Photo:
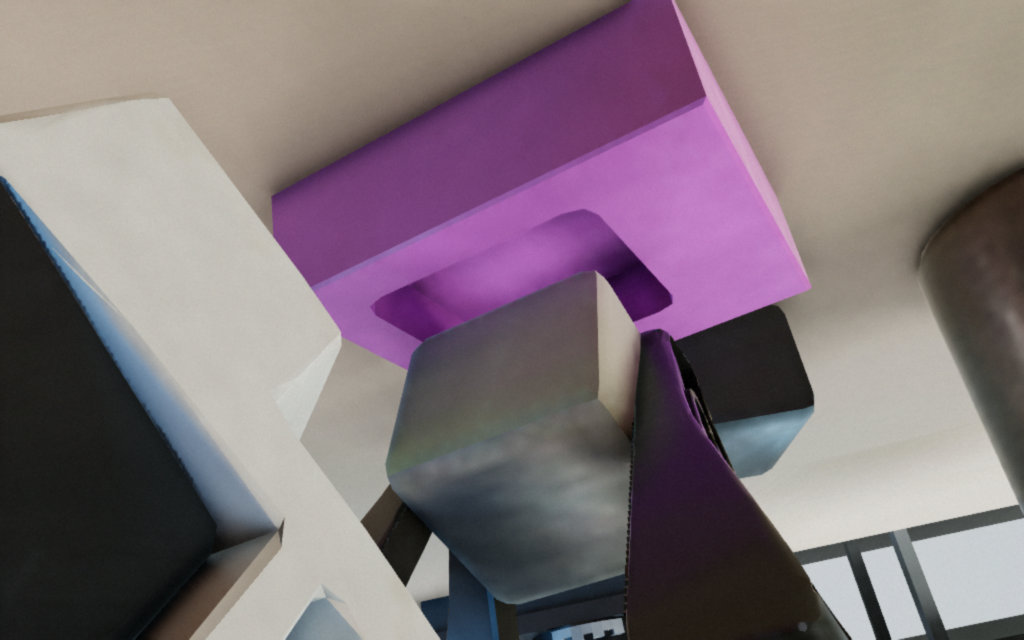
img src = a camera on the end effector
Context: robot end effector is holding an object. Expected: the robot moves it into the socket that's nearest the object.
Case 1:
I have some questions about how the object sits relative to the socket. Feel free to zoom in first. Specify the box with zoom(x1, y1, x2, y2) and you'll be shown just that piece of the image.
zoom(250, 100, 740, 590)
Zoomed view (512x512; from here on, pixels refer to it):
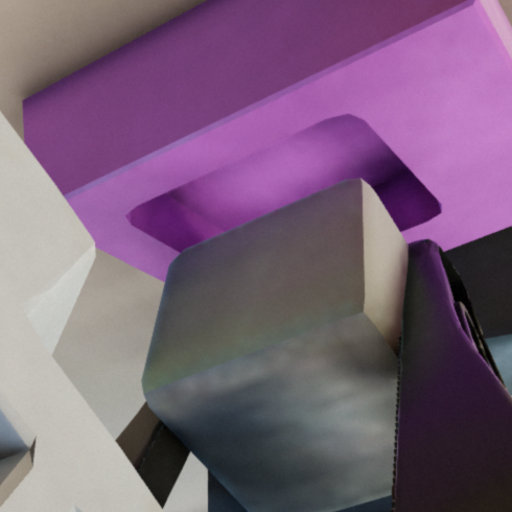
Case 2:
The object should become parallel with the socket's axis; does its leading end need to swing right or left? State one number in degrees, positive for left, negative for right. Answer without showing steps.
9
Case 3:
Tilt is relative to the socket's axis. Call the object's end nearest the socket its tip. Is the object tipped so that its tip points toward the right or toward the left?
Its tip points toward the right.
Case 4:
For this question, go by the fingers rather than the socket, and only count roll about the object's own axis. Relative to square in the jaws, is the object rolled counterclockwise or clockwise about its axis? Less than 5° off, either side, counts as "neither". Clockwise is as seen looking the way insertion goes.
neither
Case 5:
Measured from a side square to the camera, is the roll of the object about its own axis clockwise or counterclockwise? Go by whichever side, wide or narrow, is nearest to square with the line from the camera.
counterclockwise
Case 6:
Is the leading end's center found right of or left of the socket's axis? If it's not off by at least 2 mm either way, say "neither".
neither
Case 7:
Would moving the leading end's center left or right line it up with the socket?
left
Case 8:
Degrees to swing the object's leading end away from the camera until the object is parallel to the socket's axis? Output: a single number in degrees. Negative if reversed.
-26
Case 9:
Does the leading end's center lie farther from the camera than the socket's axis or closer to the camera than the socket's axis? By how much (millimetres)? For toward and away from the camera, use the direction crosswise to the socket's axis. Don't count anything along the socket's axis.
9 mm farther
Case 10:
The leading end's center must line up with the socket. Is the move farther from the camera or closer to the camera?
closer
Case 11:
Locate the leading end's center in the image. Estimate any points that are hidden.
(316, 285)
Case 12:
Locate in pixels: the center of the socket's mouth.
(292, 214)
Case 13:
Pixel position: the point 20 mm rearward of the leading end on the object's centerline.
(312, 365)
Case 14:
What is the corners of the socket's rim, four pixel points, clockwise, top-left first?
(115, 215), (352, 106), (449, 212), (249, 292)
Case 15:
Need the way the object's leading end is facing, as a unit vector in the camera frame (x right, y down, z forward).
[0.06, -0.61, 0.79]
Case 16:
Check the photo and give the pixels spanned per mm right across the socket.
5.6
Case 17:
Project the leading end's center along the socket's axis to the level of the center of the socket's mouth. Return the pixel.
(305, 235)
